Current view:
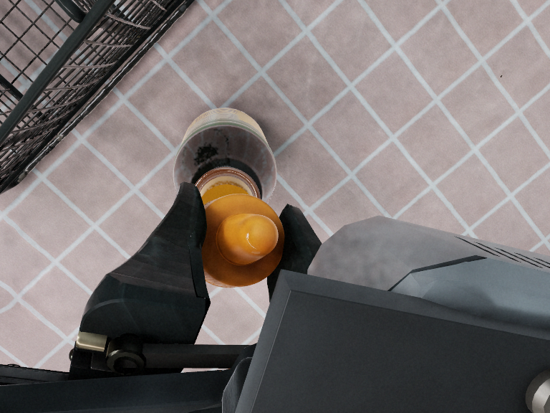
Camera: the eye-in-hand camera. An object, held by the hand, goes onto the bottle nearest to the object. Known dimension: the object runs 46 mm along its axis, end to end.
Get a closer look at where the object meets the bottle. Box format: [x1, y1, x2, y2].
[80, 80, 380, 380]
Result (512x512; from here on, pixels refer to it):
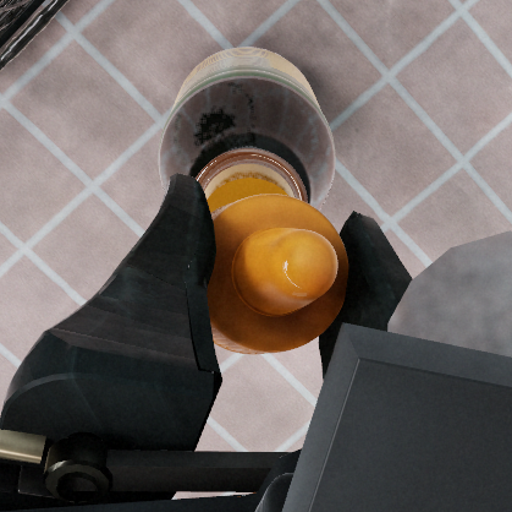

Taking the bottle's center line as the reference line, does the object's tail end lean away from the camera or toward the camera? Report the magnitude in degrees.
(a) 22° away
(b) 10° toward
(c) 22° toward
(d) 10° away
c

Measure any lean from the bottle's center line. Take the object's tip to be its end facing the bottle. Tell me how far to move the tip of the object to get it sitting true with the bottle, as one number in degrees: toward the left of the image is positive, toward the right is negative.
-11°

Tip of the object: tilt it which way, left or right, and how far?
11° to the right

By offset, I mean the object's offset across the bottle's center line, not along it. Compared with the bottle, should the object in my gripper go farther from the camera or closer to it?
It should go farther from the camera.

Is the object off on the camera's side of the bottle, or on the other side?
the camera's side
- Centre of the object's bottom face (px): (253,276)
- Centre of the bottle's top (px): (249,227)
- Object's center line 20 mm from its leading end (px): (274,272)
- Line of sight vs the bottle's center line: 17°
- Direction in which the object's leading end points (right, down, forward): [-0.27, 0.11, 0.96]
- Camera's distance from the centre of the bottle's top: 23.3 cm
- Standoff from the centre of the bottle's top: 39 mm
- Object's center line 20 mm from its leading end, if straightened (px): (255,314)
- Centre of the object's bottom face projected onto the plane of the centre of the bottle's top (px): (251,221)
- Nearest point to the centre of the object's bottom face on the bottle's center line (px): (250,284)
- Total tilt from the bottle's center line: 25°
